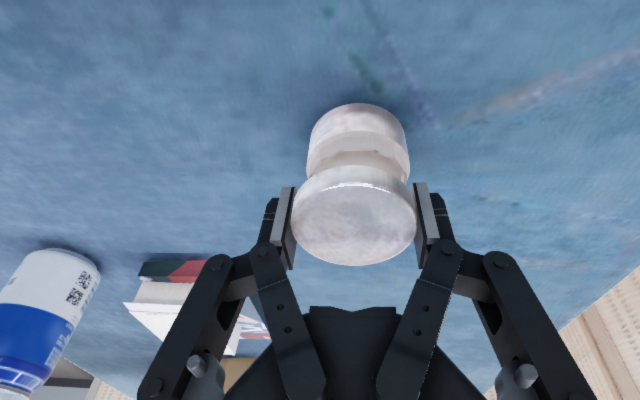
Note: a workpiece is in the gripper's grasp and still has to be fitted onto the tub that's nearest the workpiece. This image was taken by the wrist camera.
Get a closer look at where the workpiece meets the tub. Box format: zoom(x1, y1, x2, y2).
zoom(260, 100, 460, 300)
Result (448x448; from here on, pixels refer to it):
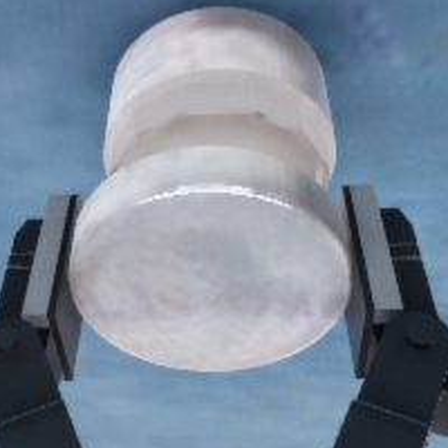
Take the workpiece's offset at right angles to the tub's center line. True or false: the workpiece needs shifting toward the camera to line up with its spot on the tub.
False
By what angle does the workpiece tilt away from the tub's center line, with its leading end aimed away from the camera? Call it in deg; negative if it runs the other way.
3
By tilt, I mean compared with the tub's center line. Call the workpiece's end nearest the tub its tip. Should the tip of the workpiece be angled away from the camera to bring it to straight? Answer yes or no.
no
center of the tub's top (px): (218, 191)
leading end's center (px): (208, 247)
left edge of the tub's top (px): (109, 193)
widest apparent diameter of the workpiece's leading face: 272 px
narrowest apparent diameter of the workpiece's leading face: 187 px
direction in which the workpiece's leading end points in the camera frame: [0.07, -0.70, 0.71]
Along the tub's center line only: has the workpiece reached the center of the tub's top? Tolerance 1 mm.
no
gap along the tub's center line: 20.0 mm
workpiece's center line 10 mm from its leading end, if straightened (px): (208, 284)
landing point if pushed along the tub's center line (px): (208, 182)
